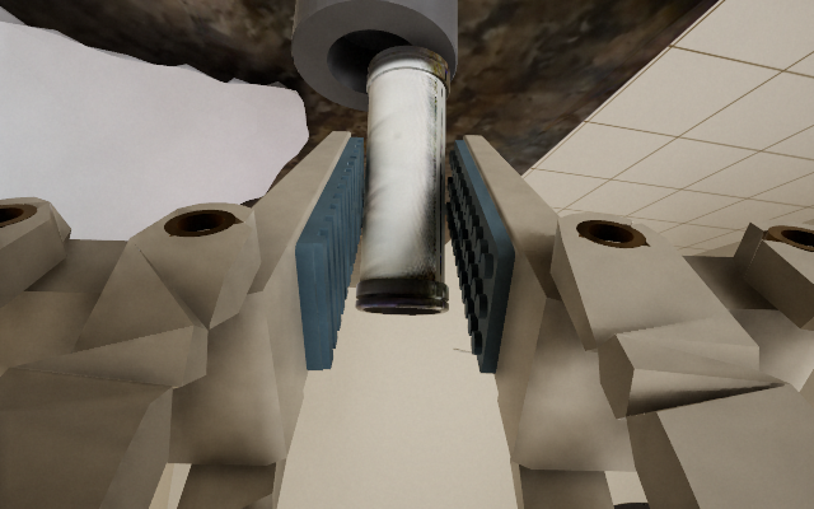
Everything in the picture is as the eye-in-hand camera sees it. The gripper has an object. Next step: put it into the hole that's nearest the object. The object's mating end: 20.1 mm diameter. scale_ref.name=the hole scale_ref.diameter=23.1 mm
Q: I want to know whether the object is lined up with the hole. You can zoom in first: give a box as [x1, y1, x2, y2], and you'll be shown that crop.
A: [200, 0, 590, 390]
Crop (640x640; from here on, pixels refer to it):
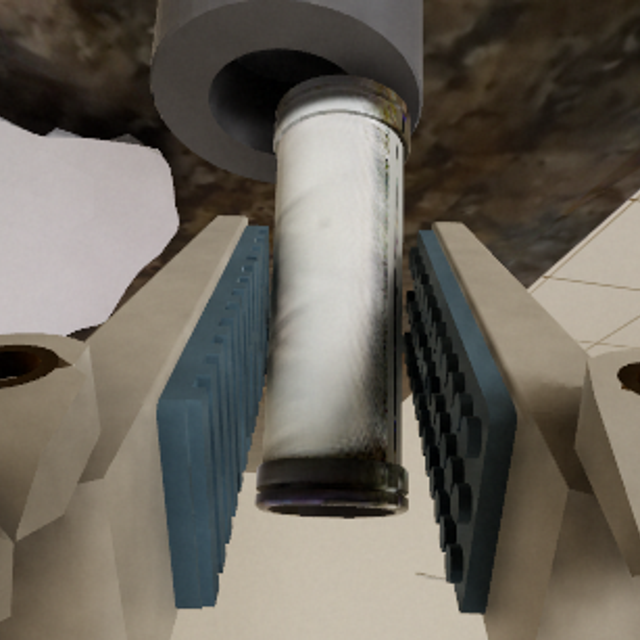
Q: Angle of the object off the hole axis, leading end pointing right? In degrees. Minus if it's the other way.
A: -1
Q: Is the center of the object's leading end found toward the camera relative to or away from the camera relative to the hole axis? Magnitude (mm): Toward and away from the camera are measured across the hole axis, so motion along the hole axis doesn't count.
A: 1 mm away
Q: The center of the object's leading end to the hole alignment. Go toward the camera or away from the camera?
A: Toward
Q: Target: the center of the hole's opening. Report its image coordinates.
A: (287, 108)
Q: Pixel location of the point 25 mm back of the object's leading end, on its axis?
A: (338, 273)
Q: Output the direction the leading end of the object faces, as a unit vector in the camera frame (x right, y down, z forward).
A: [0.02, -0.97, 0.23]
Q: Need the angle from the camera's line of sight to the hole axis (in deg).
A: 52
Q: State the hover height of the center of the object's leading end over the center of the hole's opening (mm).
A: 0
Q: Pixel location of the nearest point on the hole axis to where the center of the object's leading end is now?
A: (287, 110)
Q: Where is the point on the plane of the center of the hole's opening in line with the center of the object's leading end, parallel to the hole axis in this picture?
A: (342, 117)
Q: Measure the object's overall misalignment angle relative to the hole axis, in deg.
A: 2
